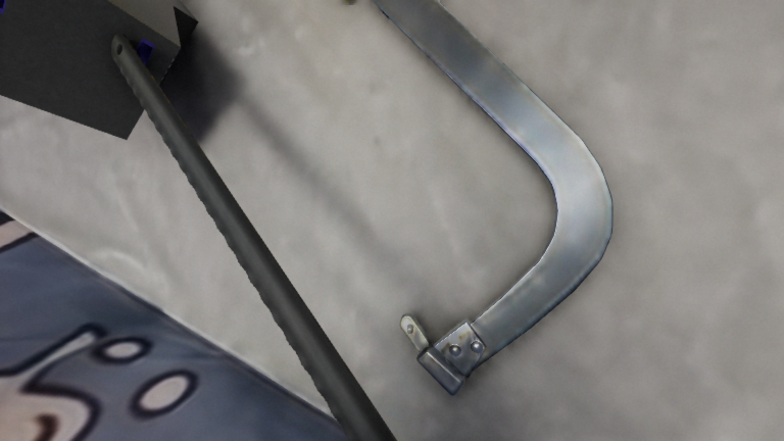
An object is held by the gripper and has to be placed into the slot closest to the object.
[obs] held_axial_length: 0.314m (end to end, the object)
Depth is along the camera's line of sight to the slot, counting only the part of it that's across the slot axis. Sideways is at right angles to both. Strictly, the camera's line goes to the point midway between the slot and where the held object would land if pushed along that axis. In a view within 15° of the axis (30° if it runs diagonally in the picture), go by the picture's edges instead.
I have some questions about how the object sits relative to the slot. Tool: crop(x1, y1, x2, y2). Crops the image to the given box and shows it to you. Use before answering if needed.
crop(30, 0, 180, 150)
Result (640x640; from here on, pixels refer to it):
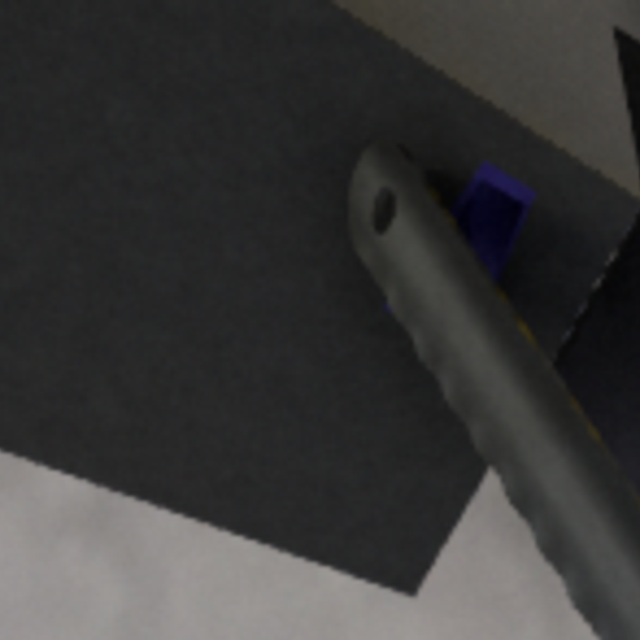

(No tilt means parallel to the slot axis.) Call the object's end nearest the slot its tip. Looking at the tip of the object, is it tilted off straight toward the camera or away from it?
Toward

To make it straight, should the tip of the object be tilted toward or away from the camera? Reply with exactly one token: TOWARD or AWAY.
AWAY

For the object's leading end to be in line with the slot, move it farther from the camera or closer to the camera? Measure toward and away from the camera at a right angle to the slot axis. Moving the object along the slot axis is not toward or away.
Farther

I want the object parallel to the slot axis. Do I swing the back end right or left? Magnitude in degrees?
17 deg left

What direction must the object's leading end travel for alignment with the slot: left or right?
Right

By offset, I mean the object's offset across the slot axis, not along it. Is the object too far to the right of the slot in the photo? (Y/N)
N

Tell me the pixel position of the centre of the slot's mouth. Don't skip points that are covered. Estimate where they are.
(474, 259)

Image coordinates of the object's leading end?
(360, 169)

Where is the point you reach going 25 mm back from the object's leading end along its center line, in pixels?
(468, 336)

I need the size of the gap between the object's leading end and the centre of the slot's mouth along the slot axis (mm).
1.2

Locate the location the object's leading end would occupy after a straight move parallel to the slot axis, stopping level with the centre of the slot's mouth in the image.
(361, 165)
